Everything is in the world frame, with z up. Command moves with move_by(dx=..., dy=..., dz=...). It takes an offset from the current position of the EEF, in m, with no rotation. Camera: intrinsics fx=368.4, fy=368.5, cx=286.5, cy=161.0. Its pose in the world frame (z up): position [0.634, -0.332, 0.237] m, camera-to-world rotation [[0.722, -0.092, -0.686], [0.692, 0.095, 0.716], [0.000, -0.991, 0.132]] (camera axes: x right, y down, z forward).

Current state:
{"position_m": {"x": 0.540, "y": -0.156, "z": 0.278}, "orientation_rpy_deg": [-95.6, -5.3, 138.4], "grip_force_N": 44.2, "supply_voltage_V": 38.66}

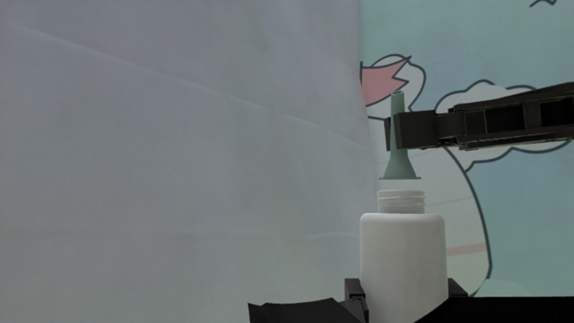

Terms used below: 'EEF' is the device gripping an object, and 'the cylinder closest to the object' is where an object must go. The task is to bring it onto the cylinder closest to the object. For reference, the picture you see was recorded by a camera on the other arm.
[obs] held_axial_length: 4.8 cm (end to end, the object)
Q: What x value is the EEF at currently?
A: 0.540 m
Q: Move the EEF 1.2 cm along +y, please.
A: move_by(dx=0.000, dy=0.012, dz=0.000)
